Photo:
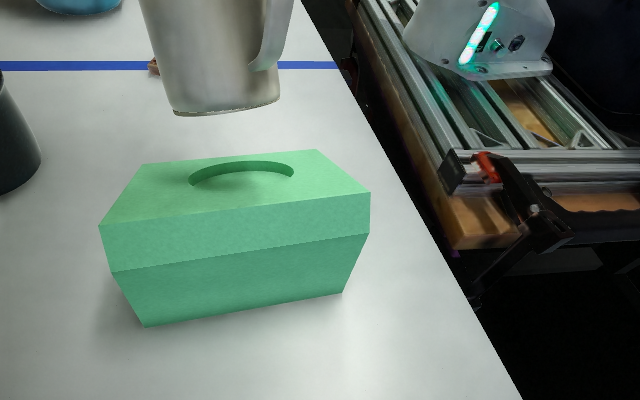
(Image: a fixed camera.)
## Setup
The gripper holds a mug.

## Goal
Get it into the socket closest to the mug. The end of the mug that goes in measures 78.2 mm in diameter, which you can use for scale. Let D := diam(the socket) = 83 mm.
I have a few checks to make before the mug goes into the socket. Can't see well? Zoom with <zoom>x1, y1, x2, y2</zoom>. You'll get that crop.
<zoom>120, 0, 390, 270</zoom>
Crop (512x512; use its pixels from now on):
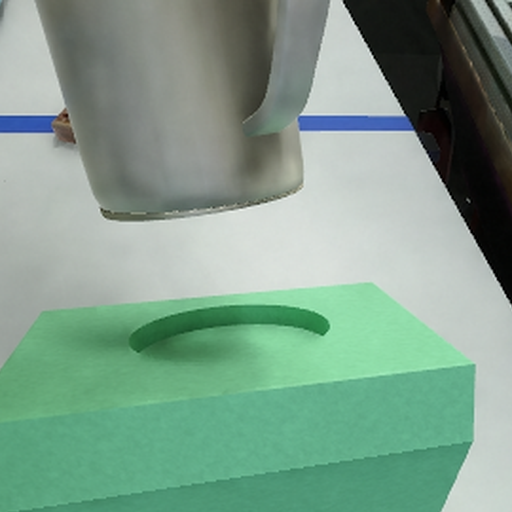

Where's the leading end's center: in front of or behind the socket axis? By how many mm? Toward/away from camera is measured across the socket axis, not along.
Can't tell exactly from this view: probably between 16.0 mm in front and 4.0 mm in front. A closer look or another angle would help.

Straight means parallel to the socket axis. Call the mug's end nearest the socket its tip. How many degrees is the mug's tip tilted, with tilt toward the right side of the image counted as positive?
6°

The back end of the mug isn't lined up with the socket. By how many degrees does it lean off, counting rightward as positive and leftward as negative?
-6°

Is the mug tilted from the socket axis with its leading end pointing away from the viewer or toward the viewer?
Away

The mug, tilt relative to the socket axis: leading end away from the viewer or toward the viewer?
Away

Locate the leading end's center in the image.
(205, 198)

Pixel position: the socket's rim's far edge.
(228, 305)

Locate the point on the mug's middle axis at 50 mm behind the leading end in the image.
(174, 55)

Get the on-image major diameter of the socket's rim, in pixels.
201 px

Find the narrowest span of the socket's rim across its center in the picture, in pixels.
55 px

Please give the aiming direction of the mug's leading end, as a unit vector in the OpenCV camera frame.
[0.11, 0.90, 0.42]

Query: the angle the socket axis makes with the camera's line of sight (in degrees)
74°

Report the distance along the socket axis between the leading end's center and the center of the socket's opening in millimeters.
54.7 mm

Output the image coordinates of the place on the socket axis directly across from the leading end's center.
(217, 196)

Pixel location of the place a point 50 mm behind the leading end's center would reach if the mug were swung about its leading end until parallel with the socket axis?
(189, 54)

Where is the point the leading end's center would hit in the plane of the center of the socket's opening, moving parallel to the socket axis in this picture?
(221, 335)
